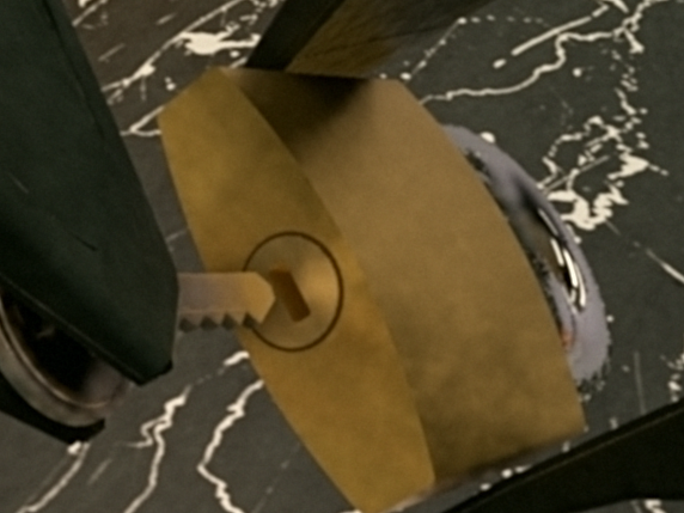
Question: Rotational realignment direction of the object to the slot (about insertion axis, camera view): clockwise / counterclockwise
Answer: counterclockwise

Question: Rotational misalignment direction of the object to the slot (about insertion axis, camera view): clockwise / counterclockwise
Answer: clockwise

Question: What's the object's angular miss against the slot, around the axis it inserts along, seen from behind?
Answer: 7 degrees clockwise

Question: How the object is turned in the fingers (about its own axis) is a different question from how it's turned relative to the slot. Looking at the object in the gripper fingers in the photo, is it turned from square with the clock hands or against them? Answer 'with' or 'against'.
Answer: with

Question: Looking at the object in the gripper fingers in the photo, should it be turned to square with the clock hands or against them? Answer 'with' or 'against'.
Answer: against

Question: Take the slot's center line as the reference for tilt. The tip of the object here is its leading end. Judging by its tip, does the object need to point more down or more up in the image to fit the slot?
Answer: up
